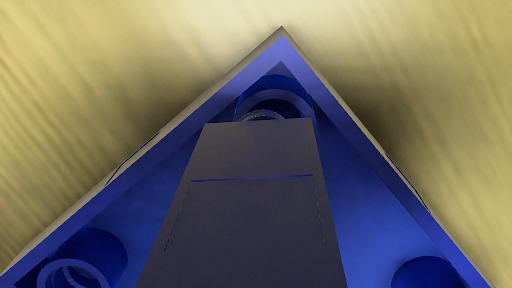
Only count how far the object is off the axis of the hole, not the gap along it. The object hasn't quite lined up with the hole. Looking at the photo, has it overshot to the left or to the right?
It has overshot to the left.

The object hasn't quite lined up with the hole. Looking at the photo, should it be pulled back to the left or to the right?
It should be pulled back to the right.

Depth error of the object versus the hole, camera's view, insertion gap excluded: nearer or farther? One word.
nearer
